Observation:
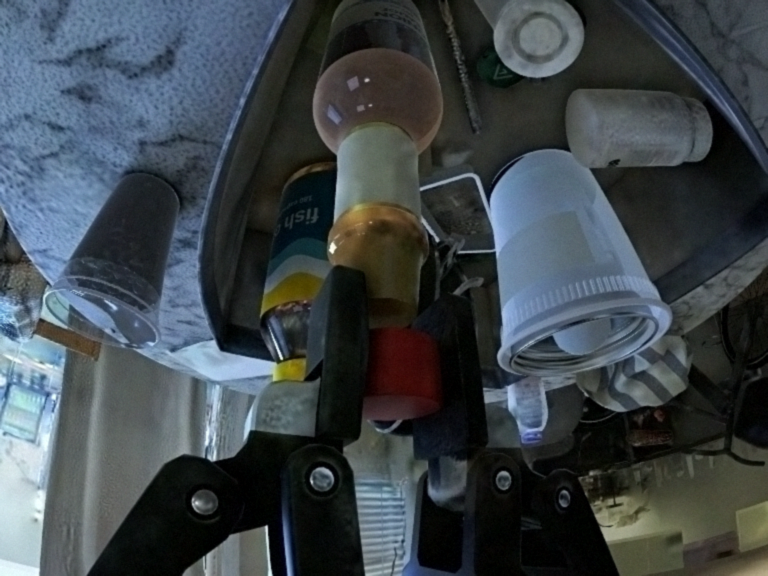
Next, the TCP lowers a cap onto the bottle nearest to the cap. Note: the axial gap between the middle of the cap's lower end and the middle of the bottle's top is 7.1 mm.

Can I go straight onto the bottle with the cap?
No. Move the cap 1.8 mm to the left and 2.6 mm nearer to the camera. Then push it straight on.
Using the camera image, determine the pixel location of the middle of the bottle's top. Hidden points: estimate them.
(379, 316)
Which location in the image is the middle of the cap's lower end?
(387, 348)
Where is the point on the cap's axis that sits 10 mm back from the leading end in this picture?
(387, 389)
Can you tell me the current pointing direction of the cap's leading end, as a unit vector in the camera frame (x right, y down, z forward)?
[-0.01, -0.85, 0.53]
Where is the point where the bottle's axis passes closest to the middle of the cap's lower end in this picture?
(379, 344)
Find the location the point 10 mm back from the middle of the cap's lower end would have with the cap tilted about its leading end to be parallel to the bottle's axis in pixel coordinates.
(388, 389)
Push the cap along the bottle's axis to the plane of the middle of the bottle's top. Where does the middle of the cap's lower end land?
(386, 321)
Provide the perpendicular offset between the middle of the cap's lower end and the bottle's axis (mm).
3.1 mm
